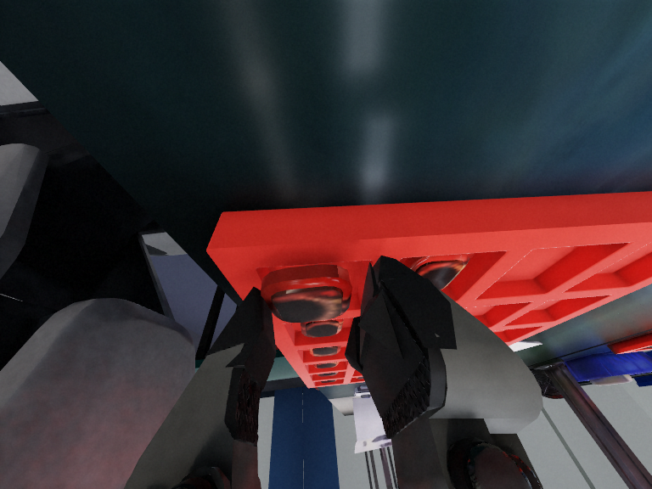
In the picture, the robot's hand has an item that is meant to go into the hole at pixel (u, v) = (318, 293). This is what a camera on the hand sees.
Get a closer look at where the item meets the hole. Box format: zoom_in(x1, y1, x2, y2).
zoom_in(70, 110, 400, 440)
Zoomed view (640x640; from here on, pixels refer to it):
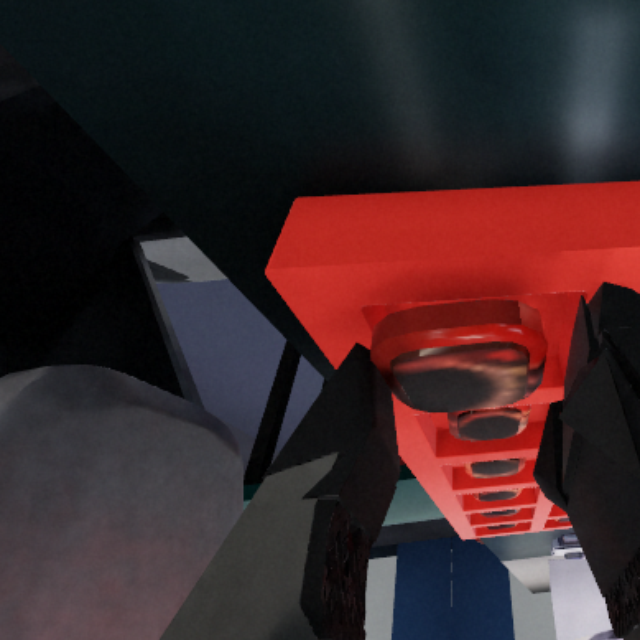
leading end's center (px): (463,342)
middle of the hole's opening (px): (482,355)
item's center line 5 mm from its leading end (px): (465,364)
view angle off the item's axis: 64°
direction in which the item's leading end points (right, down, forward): [-0.10, -0.79, 0.61]
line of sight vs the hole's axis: 62°
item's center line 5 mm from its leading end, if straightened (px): (464,363)
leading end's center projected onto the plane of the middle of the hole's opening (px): (462,308)

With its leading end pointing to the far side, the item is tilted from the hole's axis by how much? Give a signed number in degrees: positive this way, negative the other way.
-4

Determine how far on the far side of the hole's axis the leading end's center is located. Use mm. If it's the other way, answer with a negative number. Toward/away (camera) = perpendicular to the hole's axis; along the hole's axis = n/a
-22

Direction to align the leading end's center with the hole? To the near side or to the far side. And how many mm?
far side, 22 mm

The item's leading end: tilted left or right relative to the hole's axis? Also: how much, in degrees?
0°
